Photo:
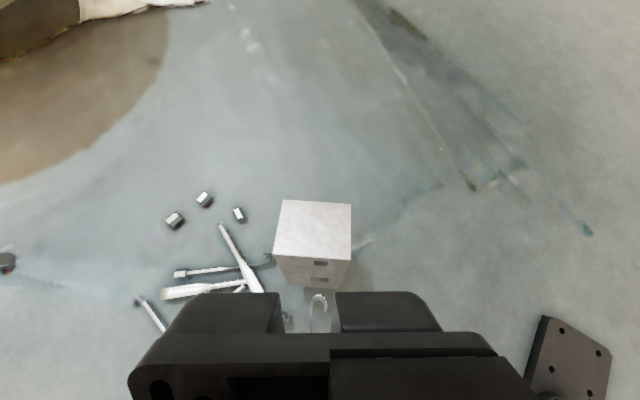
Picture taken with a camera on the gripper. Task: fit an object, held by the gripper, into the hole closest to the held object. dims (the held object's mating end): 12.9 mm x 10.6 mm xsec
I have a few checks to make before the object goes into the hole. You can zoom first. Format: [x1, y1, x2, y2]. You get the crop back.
[270, 260, 370, 360]
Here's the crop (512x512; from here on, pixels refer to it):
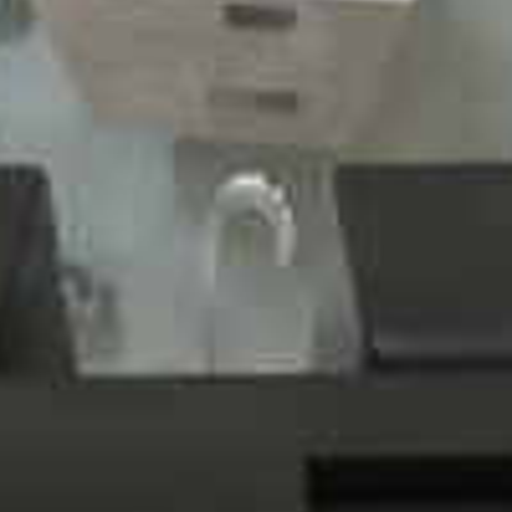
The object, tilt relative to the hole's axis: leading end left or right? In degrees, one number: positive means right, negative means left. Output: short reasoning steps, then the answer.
Leading end at (249, 183)
20 mm back along its center line: (250, 339)
If it were straight, that would be at (237, 343)
The difference has a component of 12.3 px right
At about 7.52 px/mm, that's 12.3 / 7.52 = 1.6 mm
Its back end leans asin(1.6 / 20) = 5° that way, so its leading end points left
Final answer: -5
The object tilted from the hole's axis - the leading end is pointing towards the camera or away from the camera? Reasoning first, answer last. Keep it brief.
If it were straight, the object would be seen about 81° from end-on
It's seen about 71° from end-on
Its back end leans 81 - 71 = 10° towards the camera, so its leading end points away from the camera
Final answer: Away
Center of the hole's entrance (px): (255, 100)
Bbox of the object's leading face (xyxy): [223, 169, 275, 196]
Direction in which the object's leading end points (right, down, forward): [-0.01, -0.73, 0.68]
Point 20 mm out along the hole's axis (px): (245, 243)
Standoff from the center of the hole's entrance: 12.7 mm
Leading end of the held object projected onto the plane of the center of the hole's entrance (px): (255, 92)
